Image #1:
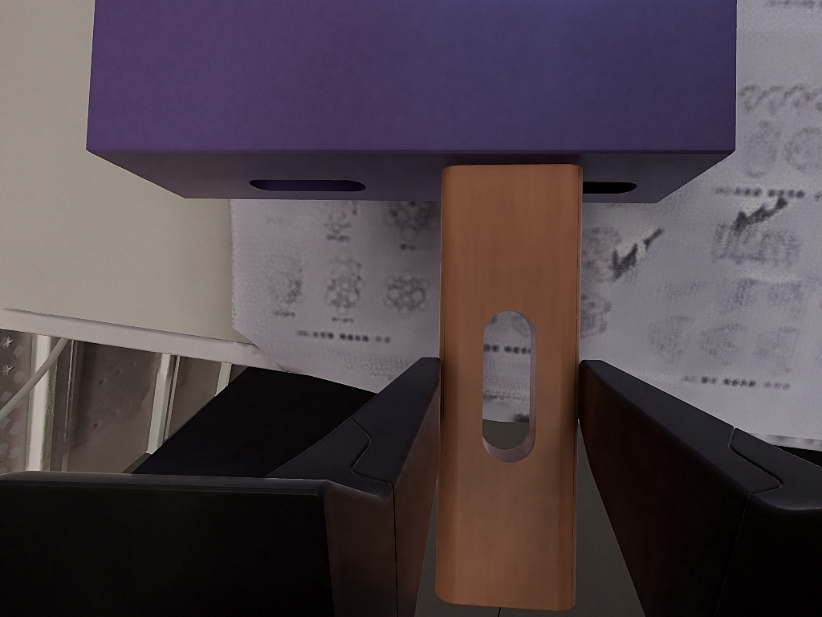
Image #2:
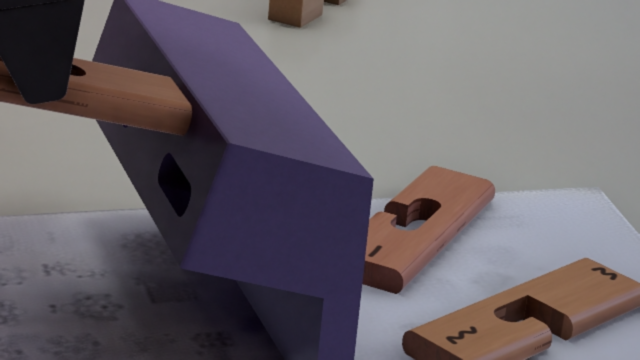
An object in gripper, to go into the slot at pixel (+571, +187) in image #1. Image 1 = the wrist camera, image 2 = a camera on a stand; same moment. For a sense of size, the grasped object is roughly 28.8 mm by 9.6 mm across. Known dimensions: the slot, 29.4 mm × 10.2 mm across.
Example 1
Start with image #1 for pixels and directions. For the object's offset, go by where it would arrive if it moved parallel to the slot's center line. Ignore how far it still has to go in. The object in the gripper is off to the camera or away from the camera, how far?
To the camera, 20.1 mm.
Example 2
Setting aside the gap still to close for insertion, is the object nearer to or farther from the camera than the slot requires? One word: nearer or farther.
nearer
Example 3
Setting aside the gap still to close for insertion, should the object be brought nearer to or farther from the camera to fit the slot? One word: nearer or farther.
farther
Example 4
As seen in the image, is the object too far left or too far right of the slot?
Too far left
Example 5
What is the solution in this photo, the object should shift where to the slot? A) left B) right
B
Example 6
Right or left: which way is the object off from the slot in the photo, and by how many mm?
Left, 13.3 mm
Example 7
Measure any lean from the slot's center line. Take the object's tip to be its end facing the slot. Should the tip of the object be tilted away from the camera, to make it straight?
Yes
